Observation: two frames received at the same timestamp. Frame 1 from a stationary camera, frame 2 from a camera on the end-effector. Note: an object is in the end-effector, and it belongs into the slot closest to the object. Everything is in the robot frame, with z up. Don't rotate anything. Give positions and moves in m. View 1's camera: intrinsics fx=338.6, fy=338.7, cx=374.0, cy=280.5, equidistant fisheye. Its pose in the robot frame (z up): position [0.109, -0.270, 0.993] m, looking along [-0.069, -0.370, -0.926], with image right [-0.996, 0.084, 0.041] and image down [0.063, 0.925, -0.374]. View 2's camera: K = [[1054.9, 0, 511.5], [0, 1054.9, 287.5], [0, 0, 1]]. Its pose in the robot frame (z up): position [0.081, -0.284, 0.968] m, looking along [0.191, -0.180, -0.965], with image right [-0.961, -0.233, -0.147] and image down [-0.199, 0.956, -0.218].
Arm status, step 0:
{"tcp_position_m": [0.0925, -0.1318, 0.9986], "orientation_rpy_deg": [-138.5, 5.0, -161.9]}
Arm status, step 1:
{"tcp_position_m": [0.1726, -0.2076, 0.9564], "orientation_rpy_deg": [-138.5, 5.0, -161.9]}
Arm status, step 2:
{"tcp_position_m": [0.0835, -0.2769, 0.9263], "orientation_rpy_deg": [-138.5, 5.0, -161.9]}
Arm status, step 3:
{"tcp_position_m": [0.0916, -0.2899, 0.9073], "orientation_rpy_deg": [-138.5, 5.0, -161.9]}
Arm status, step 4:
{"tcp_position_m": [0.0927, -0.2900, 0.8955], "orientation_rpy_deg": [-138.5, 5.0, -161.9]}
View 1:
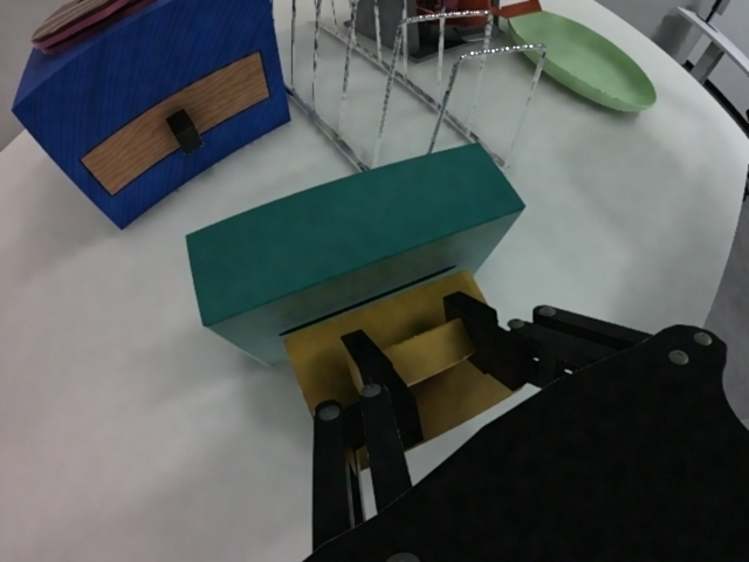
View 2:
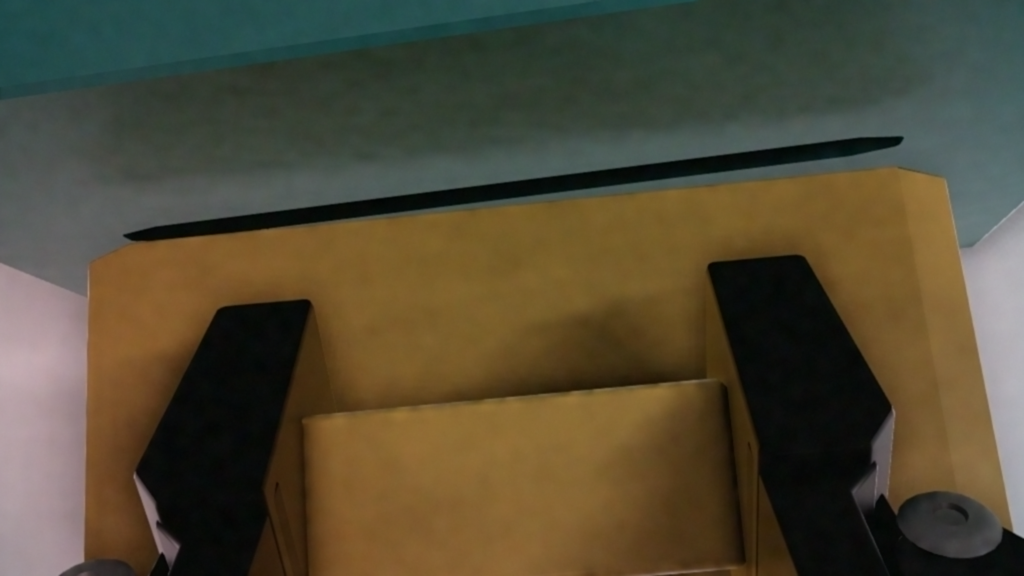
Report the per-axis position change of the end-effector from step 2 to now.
[0.0092, -0.0131, -0.0308]

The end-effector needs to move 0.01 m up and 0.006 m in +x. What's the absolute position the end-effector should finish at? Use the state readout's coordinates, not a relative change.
[0.0987, -0.2900, 0.9055]
